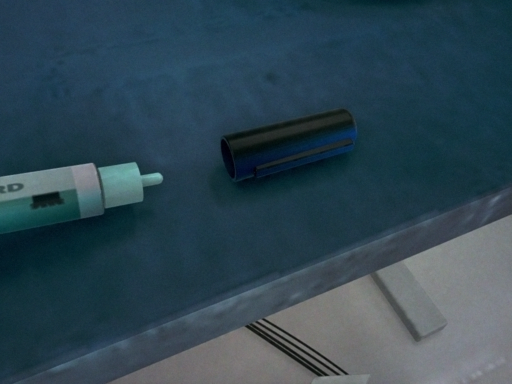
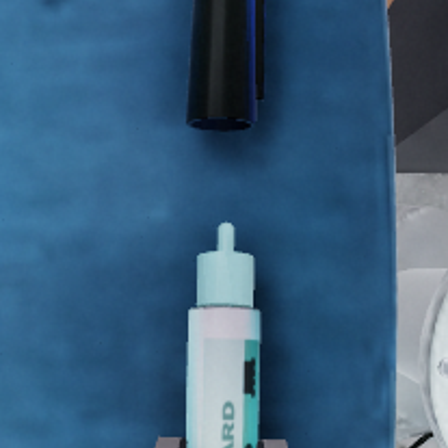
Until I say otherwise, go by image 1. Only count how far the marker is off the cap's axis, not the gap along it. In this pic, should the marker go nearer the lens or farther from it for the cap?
Farther
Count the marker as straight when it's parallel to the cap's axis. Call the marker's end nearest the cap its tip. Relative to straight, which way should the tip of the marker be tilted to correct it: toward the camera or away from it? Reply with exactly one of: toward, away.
toward
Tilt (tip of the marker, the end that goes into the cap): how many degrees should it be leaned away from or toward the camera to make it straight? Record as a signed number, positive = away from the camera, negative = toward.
-6.8°
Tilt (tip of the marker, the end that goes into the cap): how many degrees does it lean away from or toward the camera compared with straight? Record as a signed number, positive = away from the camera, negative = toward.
6.8°
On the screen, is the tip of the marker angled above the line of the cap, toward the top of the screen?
No
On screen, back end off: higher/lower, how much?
Higher, 5.5°
